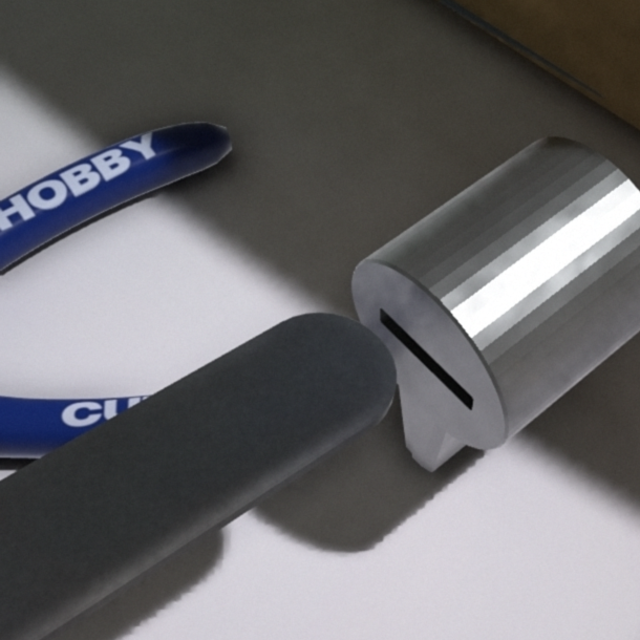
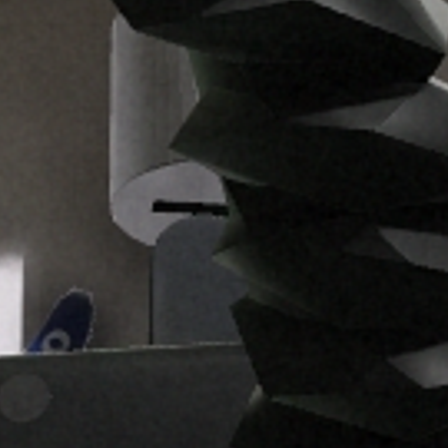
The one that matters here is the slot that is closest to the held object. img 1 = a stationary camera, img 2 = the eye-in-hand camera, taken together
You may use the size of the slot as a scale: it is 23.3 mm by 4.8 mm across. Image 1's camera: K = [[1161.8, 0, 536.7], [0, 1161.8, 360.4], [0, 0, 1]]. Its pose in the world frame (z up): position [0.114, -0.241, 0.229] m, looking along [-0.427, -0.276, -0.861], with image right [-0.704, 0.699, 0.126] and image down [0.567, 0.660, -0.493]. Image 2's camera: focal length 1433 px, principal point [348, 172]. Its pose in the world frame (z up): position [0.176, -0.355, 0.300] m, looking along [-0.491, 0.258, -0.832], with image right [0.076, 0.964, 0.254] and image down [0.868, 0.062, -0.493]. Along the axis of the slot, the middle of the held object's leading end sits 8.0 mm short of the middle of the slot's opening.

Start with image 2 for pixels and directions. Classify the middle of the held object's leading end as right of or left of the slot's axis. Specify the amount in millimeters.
left, 0.6 mm

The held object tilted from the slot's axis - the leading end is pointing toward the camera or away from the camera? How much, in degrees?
away, 8 deg

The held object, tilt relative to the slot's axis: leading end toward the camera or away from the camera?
away

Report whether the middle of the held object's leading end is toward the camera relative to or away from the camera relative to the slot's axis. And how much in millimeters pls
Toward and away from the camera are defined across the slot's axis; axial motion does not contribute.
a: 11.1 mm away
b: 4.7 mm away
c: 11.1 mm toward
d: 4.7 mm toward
c

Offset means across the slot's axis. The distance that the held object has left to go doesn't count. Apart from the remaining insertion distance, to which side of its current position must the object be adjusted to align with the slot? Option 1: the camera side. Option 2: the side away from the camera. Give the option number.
2

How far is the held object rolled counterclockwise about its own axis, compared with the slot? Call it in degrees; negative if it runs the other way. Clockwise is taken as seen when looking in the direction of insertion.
-3

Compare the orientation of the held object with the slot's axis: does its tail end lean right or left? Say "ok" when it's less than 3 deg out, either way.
ok
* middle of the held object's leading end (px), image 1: [379, 342]
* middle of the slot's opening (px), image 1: [425, 358]
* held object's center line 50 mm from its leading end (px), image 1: [93, 516]
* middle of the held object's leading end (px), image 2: [209, 219]
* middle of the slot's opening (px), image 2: [212, 209]
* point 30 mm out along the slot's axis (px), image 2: [217, 353]
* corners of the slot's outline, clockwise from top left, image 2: [154, 200], [273, 206], [268, 218], [150, 211]
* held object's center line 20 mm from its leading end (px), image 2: [212, 311]
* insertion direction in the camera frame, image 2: [-0.08, -0.87, 0.49]
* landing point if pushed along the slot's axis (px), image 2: [208, 181]
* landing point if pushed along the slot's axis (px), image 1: [417, 314]
